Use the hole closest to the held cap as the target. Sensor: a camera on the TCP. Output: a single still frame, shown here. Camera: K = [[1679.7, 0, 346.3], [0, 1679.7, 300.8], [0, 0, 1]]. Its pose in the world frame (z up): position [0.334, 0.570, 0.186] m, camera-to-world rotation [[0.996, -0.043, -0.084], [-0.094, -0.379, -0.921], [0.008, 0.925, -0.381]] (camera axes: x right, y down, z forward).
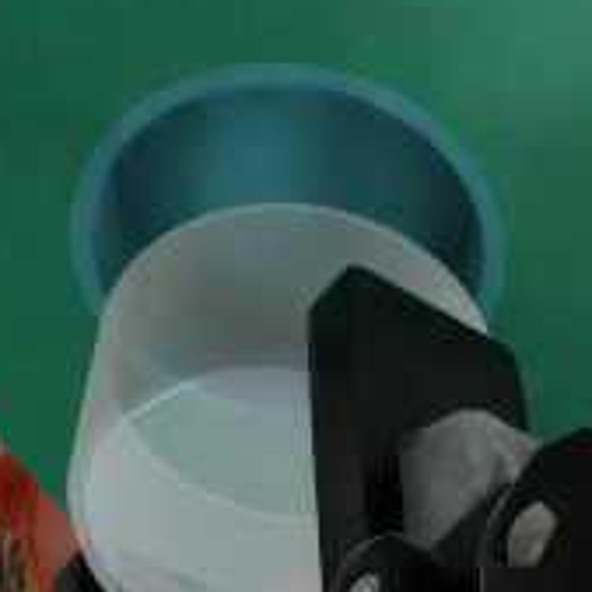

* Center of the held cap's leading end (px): (296, 372)
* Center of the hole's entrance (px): (287, 257)
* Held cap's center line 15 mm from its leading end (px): (284, 459)
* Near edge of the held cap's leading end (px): (316, 202)
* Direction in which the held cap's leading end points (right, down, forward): [0.06, -0.58, 0.81]
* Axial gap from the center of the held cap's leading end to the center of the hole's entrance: 15.5 mm
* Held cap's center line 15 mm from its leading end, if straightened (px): (287, 462)
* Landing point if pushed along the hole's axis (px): (304, 291)

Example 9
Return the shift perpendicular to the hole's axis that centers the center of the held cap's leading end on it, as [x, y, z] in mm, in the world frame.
[-1.6, 4.3, -2.6]

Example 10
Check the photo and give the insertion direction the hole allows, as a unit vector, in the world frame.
[0.00, -0.51, -0.86]

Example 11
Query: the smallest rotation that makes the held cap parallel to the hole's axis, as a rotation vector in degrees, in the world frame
[2, 1, 0]

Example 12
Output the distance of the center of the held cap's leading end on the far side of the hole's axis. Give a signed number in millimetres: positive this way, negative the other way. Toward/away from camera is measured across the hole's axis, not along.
4.6

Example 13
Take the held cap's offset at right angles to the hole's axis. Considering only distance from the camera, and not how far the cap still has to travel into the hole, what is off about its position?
It is too far from the camera

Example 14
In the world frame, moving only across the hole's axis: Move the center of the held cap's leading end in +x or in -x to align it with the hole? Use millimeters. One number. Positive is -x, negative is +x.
1.6

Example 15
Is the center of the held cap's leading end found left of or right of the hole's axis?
Right

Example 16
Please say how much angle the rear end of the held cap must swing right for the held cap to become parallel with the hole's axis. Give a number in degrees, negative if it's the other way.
1
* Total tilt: 2°
